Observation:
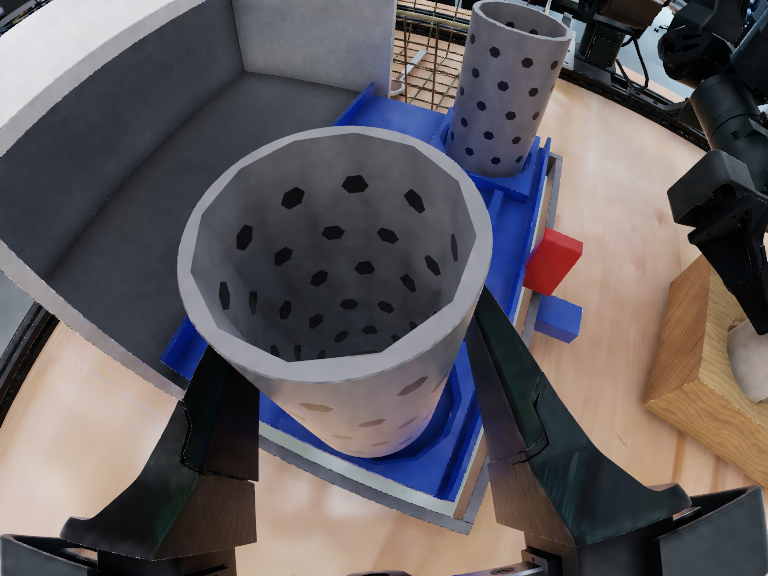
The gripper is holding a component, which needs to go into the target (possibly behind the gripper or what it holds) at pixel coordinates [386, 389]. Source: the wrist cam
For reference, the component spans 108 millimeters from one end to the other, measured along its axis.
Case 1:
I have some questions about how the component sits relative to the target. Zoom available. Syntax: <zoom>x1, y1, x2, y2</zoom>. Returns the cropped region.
<zoom>140, 106, 610, 576</zoom>
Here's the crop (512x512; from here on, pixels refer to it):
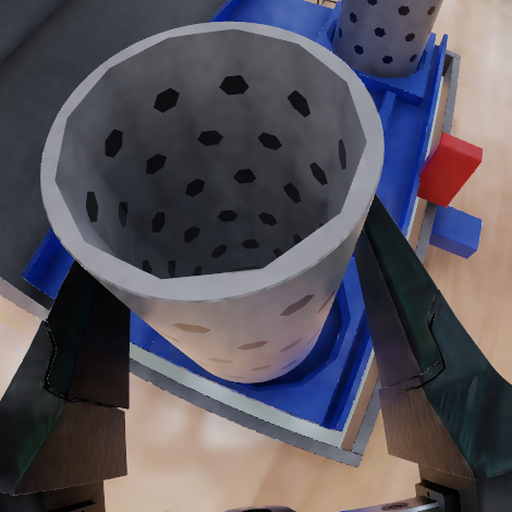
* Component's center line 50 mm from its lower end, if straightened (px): (250, 263)
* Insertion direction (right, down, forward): [-0.04, 0.50, 0.87]
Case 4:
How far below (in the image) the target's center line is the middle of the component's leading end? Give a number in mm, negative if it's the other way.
2.0
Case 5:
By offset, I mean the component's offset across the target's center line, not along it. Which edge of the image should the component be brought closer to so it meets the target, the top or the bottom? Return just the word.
top
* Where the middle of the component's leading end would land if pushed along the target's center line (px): (248, 313)
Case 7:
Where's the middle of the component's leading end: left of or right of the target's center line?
Left
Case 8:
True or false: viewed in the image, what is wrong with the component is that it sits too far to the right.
False
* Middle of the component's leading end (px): (248, 309)
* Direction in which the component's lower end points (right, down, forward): [0.03, 0.51, 0.86]
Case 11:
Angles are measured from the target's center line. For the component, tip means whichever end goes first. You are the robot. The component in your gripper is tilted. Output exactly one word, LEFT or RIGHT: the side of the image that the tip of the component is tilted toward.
RIGHT
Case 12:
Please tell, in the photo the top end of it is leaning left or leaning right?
left
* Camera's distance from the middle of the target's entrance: 17.3 cm
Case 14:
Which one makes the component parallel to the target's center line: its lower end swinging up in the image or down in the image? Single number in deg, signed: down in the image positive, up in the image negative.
-1
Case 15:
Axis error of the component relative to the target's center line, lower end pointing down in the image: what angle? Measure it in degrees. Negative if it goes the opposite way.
1
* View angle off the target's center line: 15°
